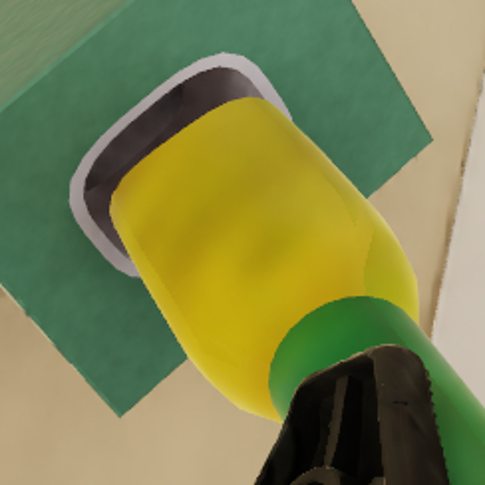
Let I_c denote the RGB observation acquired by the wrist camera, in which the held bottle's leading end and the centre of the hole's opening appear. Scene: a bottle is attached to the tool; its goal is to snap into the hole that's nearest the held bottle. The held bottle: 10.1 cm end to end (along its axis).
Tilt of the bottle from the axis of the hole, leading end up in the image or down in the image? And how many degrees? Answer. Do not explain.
up, 6 deg

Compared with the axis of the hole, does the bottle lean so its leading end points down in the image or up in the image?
up

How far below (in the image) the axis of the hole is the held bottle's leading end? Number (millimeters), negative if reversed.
-0.1

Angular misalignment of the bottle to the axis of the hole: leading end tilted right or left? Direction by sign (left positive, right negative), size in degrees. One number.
-8
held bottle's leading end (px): (207, 181)
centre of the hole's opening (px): (186, 166)
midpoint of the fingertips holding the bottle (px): (431, 406)
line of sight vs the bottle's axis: 28 deg
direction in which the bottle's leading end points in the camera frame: [-0.33, -0.44, 0.84]
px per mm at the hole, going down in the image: 6.5
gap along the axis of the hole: 8.3 mm
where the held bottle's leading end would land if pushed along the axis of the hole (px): (183, 166)
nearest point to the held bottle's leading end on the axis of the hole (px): (209, 181)
